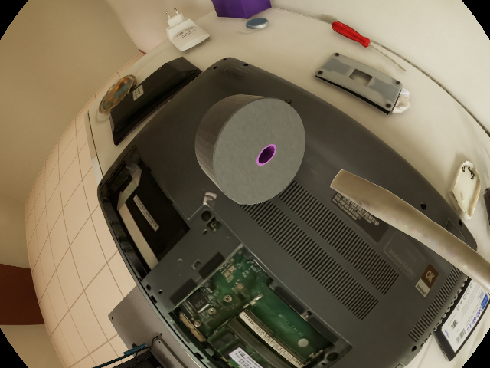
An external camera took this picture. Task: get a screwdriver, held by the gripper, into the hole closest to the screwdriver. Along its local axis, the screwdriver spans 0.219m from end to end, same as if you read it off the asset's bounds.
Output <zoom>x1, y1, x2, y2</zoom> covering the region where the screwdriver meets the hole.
<zoom>210, 40, 420, 250</zoom>
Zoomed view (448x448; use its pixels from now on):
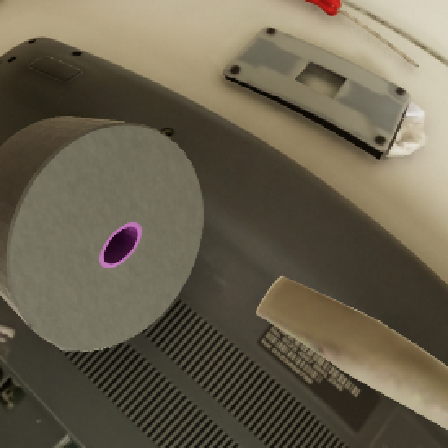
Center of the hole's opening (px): [121, 245]
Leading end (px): [268, 293]
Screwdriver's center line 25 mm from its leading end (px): [416, 376]
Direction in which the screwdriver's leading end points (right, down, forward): [-0.61, -0.43, 0.67]
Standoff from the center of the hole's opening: 33 mm
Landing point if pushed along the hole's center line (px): [134, 228]
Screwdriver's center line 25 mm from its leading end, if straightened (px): [415, 377]
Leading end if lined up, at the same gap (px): [252, 317]
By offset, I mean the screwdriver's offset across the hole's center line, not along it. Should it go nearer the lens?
Yes
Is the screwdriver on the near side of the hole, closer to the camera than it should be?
No
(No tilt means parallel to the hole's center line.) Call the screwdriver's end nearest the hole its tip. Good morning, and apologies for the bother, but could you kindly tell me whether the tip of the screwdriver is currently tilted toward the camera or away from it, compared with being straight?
Toward
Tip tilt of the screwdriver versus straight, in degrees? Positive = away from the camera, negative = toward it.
-8°
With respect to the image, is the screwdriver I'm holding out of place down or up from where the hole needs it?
up
